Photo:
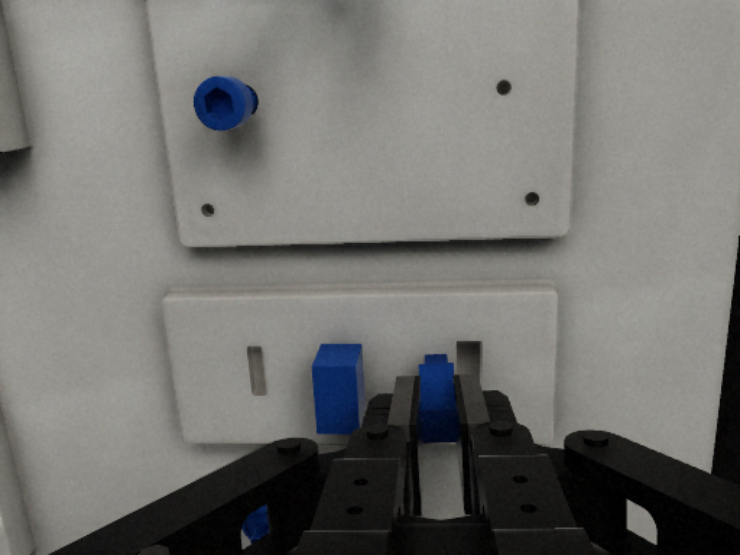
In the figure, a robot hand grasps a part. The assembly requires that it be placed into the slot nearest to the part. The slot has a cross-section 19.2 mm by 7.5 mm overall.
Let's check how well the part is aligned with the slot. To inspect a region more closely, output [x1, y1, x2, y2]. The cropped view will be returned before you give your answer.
[370, 270, 540, 440]
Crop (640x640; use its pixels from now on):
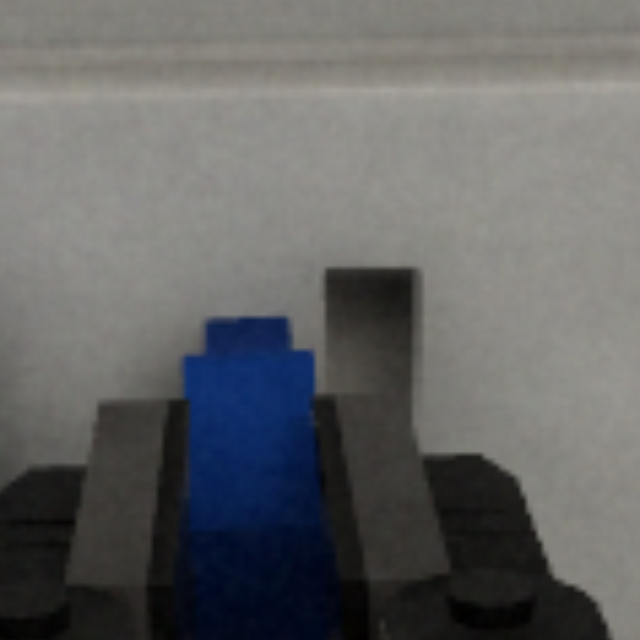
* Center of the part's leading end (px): [253, 425]
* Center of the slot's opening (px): [373, 384]
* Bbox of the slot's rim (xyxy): [322, 269, 424, 495]
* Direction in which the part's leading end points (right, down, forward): [0.08, -0.29, 0.95]
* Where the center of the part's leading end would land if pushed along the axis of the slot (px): [253, 424]
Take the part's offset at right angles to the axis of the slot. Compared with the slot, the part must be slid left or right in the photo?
Right
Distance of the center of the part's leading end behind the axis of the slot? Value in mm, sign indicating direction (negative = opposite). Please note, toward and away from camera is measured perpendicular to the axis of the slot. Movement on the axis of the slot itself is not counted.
3
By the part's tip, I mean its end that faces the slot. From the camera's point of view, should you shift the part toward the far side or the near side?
The near side
